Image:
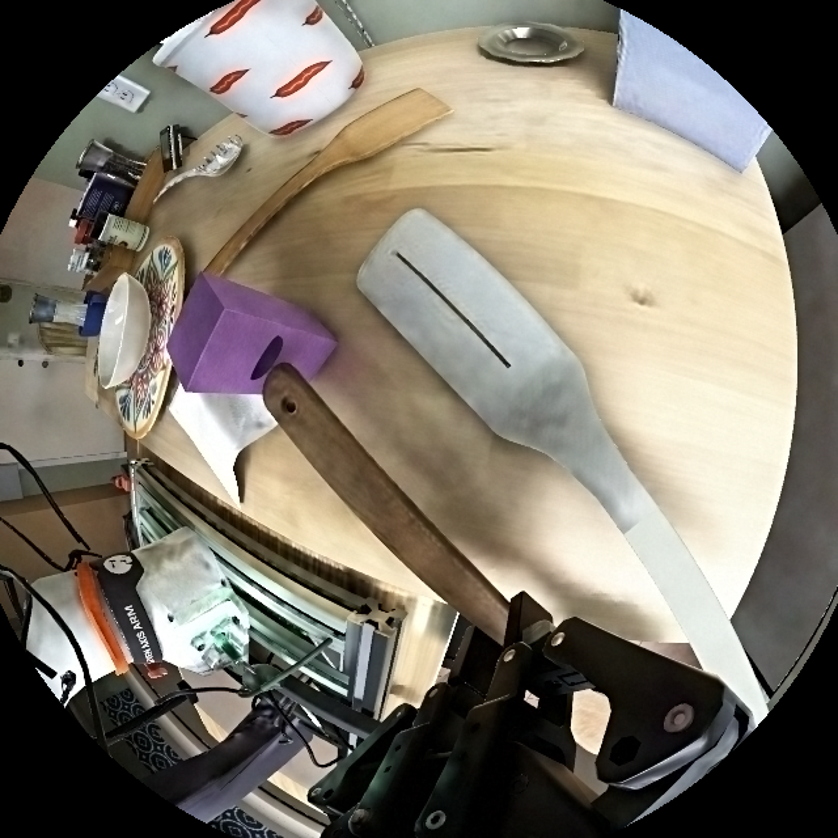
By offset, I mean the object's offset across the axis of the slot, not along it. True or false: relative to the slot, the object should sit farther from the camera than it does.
False
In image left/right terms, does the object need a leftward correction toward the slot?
No
